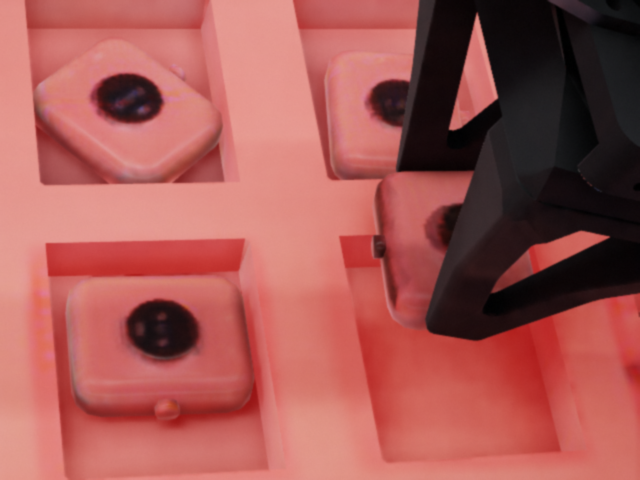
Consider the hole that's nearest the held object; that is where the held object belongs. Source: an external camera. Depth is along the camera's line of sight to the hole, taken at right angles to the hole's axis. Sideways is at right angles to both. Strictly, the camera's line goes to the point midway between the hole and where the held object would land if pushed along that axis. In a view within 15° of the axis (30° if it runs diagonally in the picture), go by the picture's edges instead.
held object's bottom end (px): (450, 257)
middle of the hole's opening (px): (459, 340)
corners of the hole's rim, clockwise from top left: (337, 234), (529, 230), (588, 452), (382, 463)
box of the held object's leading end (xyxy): [368, 186, 536, 334]
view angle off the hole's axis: 35.8 deg
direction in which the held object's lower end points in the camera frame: [-0.12, 0.57, 0.81]
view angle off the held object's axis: 36.3 deg
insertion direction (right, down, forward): [-0.18, 0.58, 0.80]
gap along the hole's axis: 7 mm
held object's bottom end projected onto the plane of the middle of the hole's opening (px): (444, 273)

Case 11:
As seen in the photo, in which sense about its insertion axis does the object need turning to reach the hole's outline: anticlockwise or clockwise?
anticlockwise

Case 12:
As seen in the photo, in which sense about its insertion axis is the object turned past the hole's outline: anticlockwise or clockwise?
clockwise

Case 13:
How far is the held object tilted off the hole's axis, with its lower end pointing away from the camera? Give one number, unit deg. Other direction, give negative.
2.0

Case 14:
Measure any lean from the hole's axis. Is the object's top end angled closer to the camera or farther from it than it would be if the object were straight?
It's angled closer to the camera.

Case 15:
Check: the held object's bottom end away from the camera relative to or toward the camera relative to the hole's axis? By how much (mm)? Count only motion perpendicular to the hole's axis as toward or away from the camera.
away, 16 mm

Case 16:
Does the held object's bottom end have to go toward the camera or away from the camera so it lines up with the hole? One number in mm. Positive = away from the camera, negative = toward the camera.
-16

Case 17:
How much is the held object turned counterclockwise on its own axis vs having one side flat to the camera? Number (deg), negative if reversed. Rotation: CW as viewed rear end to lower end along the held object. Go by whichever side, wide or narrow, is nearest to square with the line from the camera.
22.9
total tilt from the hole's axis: 3.3 deg
